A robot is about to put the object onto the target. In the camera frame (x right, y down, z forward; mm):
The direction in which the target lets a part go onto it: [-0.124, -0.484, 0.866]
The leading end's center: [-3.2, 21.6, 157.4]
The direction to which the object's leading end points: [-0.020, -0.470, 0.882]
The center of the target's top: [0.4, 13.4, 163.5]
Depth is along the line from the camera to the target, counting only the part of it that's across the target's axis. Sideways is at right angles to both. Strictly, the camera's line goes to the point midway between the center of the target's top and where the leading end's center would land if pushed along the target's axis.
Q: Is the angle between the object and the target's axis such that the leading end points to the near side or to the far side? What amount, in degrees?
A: Far side, 2.1°
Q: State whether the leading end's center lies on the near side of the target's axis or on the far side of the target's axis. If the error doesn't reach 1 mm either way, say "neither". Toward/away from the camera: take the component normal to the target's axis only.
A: Far side
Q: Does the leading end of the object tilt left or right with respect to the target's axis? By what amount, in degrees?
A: Right, 5.7°
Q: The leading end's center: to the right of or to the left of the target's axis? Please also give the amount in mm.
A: Left, 5 mm
